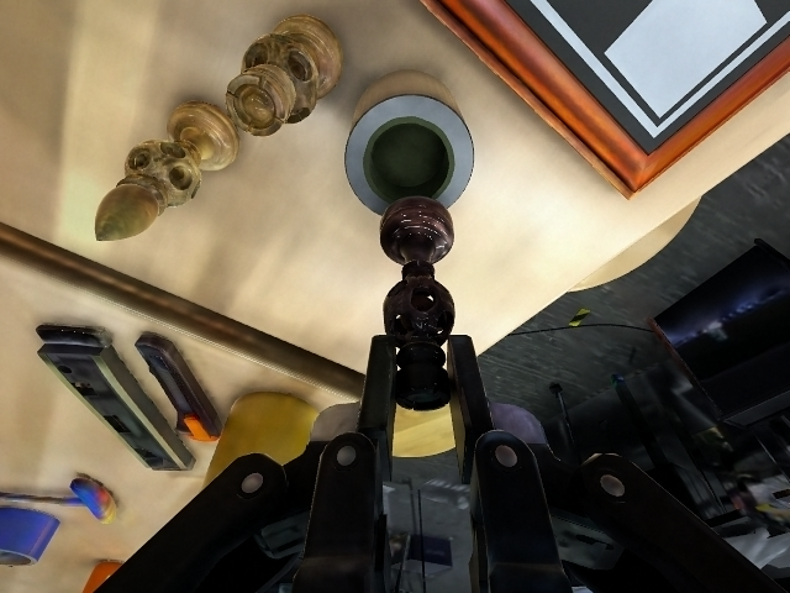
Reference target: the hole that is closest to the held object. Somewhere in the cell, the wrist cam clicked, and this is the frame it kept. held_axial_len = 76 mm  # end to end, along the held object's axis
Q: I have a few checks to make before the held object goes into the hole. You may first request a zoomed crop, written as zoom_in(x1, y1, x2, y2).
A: zoom_in(170, 20, 570, 420)
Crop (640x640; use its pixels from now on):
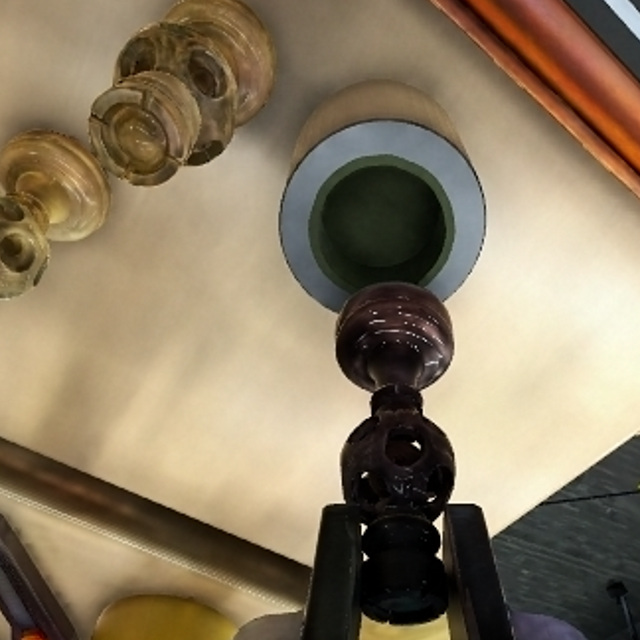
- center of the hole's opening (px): [382, 233]
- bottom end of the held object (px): [393, 328]
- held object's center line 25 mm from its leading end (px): [396, 398]
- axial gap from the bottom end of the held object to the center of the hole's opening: 11.1 mm
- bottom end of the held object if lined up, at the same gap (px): [383, 252]
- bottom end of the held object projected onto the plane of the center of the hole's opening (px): [392, 307]
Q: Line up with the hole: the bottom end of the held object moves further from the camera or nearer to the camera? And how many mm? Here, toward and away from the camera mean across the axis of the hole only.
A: 20.9 mm nearer
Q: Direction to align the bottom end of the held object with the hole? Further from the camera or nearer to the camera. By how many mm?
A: 20.9 mm nearer
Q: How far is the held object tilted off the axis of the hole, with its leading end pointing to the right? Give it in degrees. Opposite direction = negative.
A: 1.6
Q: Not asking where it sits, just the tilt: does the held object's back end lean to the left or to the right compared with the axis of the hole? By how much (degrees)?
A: 1.6° left
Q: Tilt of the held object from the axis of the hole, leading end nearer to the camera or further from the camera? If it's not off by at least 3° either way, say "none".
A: nearer
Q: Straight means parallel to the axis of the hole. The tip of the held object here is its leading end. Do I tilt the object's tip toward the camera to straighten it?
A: No.
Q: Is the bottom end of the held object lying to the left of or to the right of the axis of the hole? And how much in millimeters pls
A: 0.9 mm right
